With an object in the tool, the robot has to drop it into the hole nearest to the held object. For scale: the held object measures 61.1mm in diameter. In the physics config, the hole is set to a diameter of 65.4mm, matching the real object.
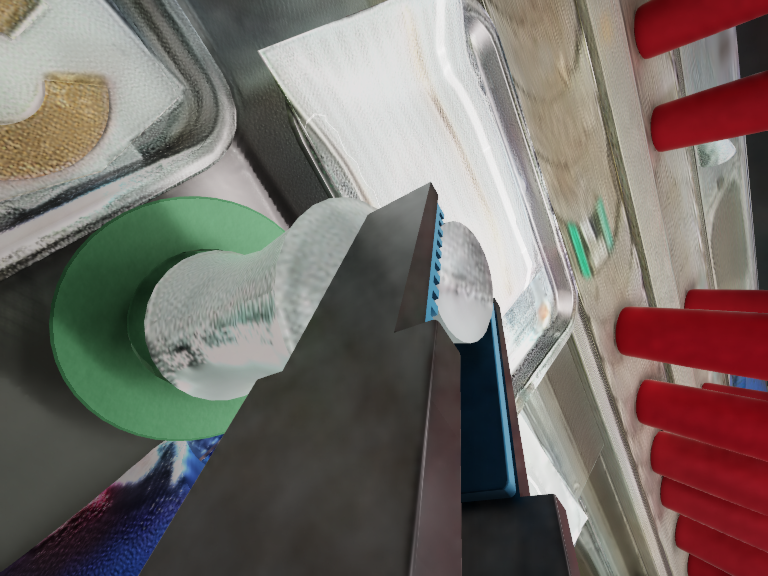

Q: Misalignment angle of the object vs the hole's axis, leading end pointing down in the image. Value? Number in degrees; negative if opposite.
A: +10
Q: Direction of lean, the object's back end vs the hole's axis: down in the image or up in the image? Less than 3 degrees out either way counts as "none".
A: up
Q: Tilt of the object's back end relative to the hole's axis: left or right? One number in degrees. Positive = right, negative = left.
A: +12
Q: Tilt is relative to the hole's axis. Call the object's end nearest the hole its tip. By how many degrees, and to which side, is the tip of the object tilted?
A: 12° to the left
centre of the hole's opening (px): (211, 318)
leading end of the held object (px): (229, 323)
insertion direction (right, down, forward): [-0.60, -0.03, 0.80]
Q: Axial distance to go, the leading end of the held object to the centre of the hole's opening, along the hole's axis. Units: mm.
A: Unclear when looking along the axis: about 13 to 33 mm. A side view would help.
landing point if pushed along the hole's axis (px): (215, 316)
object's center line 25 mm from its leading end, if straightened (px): (247, 330)
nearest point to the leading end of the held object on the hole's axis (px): (226, 325)
